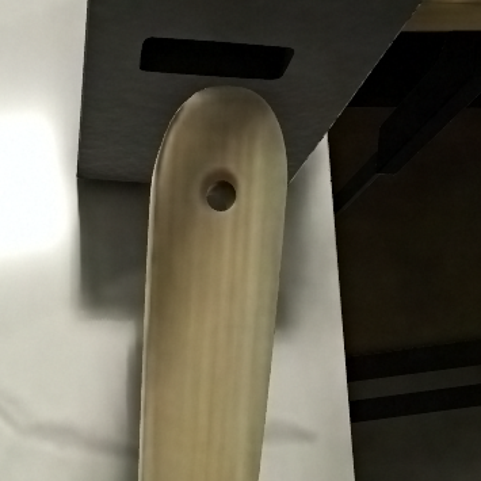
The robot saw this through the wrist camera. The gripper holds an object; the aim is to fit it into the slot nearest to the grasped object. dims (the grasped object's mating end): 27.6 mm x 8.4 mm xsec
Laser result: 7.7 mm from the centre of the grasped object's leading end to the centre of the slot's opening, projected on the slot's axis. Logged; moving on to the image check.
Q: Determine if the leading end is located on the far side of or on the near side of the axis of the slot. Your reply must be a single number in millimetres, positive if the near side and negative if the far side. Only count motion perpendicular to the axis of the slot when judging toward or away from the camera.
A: 2.1

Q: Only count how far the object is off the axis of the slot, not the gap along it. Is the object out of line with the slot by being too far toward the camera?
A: Yes
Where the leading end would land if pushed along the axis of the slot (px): x=229, y=52
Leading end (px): x=225, y=92

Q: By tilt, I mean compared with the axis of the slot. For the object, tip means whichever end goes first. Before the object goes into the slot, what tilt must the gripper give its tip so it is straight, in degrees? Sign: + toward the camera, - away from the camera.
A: -4°

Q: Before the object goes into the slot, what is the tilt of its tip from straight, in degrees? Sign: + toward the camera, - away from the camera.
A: +4°

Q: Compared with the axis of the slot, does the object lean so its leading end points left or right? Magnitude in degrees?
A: 0 degrees

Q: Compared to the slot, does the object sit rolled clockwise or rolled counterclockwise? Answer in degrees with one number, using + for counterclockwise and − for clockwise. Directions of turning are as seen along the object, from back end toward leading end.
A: -1
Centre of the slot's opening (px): x=214, y=59
